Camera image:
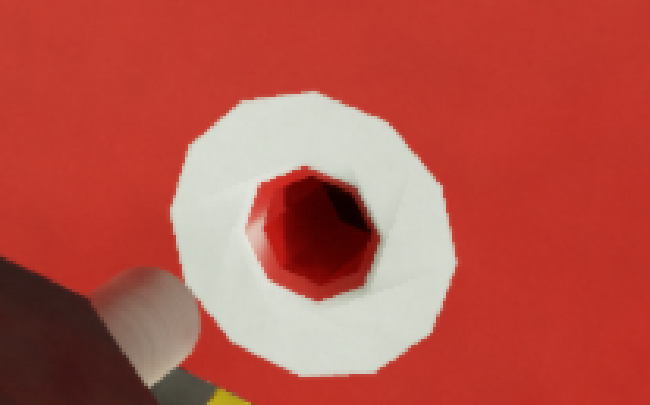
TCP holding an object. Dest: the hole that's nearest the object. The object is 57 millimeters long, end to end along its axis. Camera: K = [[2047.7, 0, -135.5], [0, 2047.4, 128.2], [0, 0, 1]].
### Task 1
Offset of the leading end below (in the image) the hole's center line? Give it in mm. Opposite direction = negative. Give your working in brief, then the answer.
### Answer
Leading end at (177, 297), hole at (307, 237)
Gap along the axis ≈ 24.5 mm
Pushed straight in, it lands at (331, 183)
Its miss has a component of 57.8 px toward the top of the picture
Scale that way ≈ 13.84 px/mm
Offset = 57.8 / 13.84 = 4.2 mm
Final answer: -4.2

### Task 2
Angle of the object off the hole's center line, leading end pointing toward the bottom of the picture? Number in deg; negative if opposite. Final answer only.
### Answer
6

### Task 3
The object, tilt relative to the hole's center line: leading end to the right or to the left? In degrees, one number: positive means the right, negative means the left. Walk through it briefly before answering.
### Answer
Leading end at (177, 297)
10 mm back along its center line: (117, 340)
If it were straight, that would be at (99, 355)
The difference has a component of 17.0 px to the right
At about 17.1 px/mm, that's 17.0 / 17.1 = 1.0 mm
Its tail end leans asin(1.0 / 10) = 6° that way, so its leading end points to the left
Final answer: -6
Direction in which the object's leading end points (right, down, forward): [0.46, -0.16, 0.87]
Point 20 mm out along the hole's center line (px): (185, 333)
